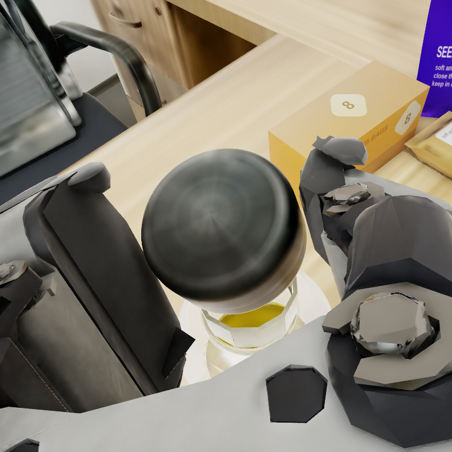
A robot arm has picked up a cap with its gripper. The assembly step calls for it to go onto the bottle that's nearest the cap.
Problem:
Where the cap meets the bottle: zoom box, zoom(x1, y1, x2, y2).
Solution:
zoom(120, 90, 350, 320)
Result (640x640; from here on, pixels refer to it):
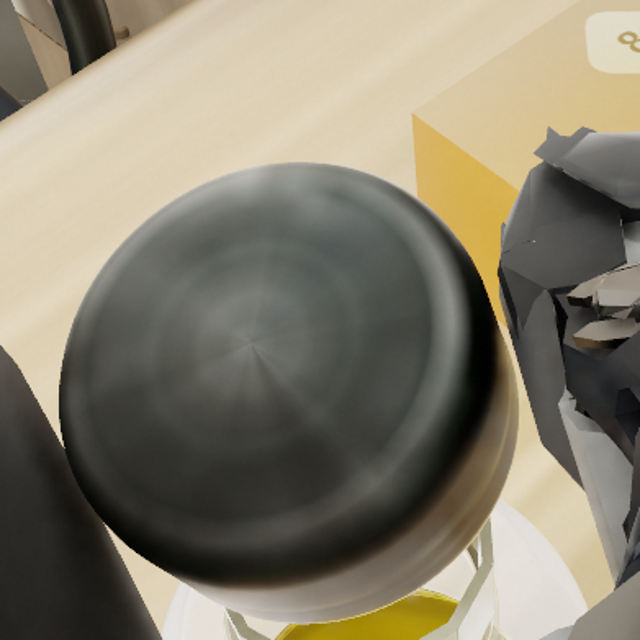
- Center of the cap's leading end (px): (316, 422)
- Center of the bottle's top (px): (347, 533)
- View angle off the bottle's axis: 27 degrees
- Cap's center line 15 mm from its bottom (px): (268, 364)
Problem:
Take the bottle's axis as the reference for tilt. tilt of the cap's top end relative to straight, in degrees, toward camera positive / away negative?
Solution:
+8°
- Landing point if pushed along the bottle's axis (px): (342, 535)
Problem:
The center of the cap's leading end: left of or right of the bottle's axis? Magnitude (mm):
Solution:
Left, 1 mm
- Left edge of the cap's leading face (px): (133, 481)
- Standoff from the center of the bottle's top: 26 mm
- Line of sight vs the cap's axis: 27 degrees
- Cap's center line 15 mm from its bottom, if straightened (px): (295, 336)
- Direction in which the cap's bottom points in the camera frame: [0.31, 0.39, 0.87]
